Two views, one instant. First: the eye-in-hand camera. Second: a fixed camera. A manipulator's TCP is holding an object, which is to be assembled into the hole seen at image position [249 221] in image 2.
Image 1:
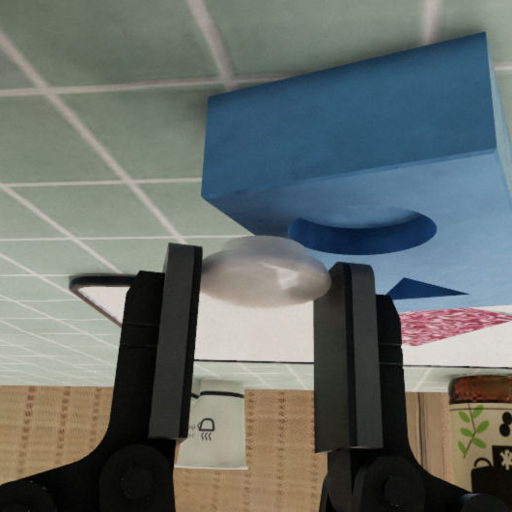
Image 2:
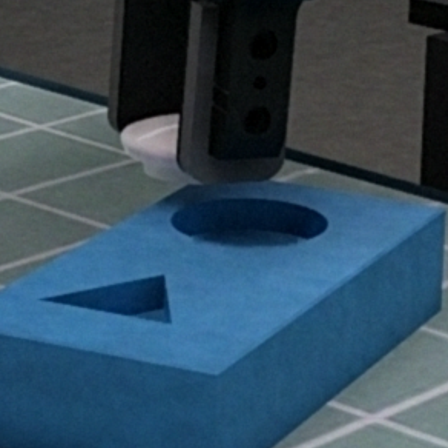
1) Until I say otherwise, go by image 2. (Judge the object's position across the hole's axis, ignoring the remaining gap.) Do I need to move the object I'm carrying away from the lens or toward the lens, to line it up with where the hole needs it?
I need to move it toward the lens.
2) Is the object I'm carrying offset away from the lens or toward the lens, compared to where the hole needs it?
It's offset away from the lens.
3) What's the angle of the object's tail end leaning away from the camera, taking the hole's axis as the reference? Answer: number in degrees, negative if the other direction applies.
1
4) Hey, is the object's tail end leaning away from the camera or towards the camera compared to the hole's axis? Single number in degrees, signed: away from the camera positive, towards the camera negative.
1
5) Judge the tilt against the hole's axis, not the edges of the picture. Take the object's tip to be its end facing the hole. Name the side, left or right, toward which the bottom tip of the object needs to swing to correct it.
right
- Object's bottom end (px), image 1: (263,251)
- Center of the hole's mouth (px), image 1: (361,232)
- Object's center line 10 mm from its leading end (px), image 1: (261,295)
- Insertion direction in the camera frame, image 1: [0.03, -0.94, 0.33]
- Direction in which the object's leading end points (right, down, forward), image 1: [0.02, -0.92, 0.38]
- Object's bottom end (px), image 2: (188,172)
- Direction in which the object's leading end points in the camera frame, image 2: [-0.08, 0.98, 0.20]
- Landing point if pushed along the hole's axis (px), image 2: (187,195)
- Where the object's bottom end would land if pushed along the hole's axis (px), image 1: (264,229)
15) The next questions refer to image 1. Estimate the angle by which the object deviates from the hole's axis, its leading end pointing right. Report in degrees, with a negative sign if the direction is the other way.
-1
